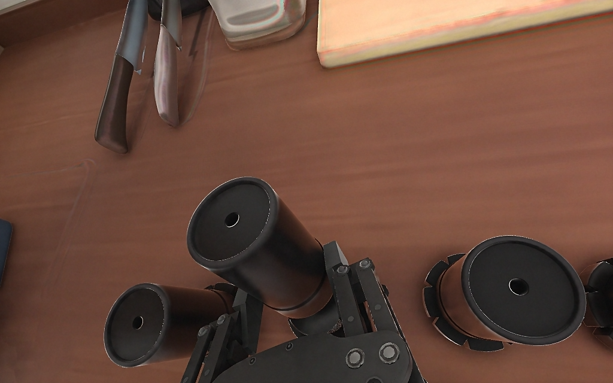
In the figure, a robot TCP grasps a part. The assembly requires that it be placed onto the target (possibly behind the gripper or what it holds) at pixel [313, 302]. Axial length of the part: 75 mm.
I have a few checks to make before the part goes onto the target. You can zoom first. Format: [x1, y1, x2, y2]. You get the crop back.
[180, 173, 390, 383]
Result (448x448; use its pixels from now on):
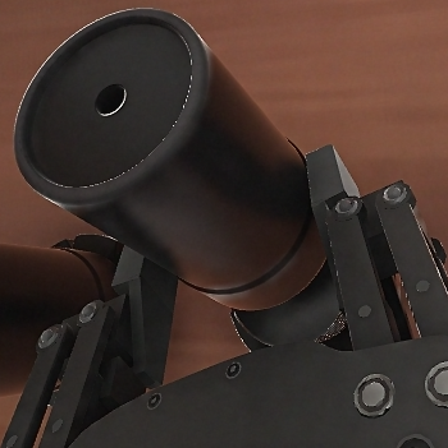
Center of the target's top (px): [284, 276]
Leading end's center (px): [258, 226]
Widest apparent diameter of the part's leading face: 164 px
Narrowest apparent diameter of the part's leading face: 141 px
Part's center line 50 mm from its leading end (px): [170, 151]
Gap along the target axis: 10.7 mm
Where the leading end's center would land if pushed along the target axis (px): [269, 231]
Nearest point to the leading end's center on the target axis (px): [274, 274]
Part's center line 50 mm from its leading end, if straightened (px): [185, 196]
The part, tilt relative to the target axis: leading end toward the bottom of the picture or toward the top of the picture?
Down
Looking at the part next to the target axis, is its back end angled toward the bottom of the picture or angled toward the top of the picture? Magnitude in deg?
Up, 9.2 degrees
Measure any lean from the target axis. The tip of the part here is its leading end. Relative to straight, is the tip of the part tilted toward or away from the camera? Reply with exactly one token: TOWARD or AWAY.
TOWARD
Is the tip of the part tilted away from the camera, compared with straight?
No
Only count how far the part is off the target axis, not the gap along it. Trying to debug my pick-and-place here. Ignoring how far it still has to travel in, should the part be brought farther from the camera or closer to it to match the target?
Closer
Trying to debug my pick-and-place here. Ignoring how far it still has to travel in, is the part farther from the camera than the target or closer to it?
Farther
